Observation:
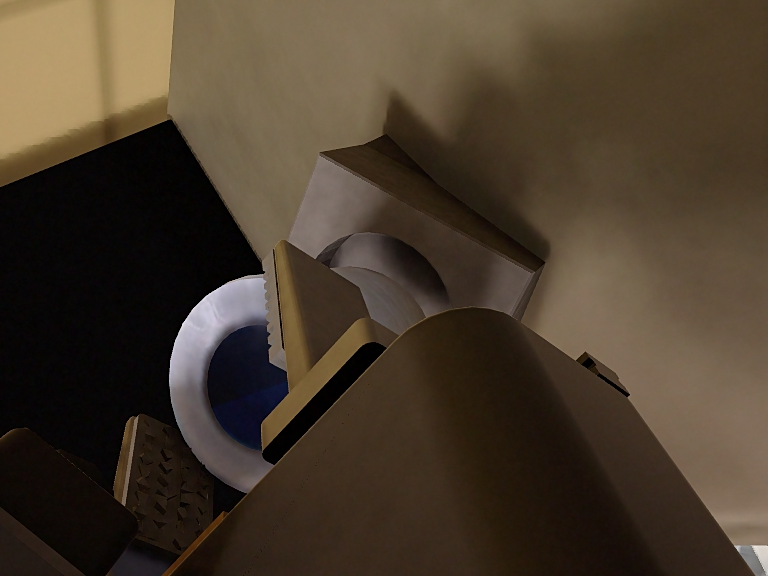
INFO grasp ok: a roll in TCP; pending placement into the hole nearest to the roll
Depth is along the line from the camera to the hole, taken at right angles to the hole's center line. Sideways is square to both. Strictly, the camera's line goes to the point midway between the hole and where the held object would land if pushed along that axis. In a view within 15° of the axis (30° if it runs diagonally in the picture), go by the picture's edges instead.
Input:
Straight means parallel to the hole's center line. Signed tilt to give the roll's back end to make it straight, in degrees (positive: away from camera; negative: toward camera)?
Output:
+9°

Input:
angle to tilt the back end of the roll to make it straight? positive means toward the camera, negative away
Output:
-9°

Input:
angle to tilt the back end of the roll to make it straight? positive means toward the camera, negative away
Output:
-9°

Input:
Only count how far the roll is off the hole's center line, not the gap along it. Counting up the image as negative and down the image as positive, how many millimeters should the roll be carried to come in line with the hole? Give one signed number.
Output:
-7 mm

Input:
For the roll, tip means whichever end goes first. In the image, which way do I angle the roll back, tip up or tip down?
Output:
Tip up

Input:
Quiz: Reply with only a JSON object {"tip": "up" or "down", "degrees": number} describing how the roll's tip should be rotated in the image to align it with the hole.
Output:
{"tip": "up", "degrees": 7}
